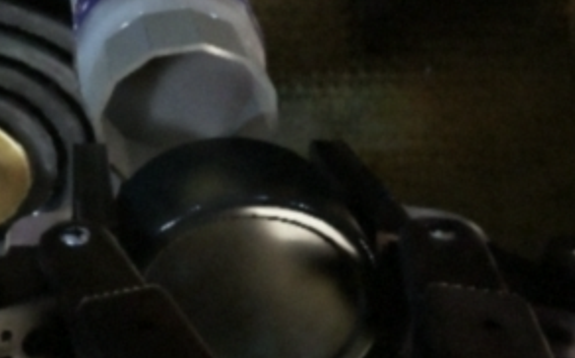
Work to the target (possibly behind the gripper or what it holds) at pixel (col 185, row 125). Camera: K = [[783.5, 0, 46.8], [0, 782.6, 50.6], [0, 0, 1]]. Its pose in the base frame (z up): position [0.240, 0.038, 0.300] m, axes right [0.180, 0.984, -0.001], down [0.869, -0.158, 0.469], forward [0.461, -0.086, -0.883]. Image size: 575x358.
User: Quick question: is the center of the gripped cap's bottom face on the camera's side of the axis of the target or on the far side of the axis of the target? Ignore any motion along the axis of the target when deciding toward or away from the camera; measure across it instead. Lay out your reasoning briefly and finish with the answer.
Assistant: Leading end at [222, 236], target at [185, 125]
Gap along the axis ≈ 23.4 mm
Pushed straight on, it lands at [200, 163]
Its miss has a component of 40.1 px away from the camera
Scale that way ≈ 3.83 px/mm
Offset = 40.1 / 3.83 = 10.5 mm
Final answer: far side
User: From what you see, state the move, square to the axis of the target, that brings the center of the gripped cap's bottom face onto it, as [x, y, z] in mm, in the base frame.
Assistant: [-10.3, -2.3, 0.0]
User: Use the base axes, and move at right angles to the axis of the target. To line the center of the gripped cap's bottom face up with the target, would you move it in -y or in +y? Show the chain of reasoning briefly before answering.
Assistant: Move right ≈ -0.9 mm, along [-0.13, 0.99, 0.00]
Move away from the camera ≈ -10.5 mm, along [0.99, 0.13, 0.00]
y: -0.9 × 0.99 + -10.5 × 0.13 = -2.3 mm
Final answer: -y
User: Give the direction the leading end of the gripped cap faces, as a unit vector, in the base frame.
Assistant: [0.10, -0.01, -0.99]
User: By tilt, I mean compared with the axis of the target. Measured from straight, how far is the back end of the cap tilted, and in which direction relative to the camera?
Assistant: 6°, toward the camera
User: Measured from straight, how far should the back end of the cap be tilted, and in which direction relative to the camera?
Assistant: 6°, away from the camera
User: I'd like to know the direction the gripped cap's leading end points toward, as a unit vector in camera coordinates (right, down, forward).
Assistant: [0.01, -0.38, 0.93]
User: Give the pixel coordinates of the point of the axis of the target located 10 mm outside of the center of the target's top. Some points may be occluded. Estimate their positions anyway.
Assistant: [193, 153]
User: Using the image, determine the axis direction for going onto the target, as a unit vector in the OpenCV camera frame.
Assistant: [0.00, -0.47, 0.88]
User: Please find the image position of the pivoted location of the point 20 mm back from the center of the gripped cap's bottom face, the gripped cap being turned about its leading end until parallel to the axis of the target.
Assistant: [245, 318]
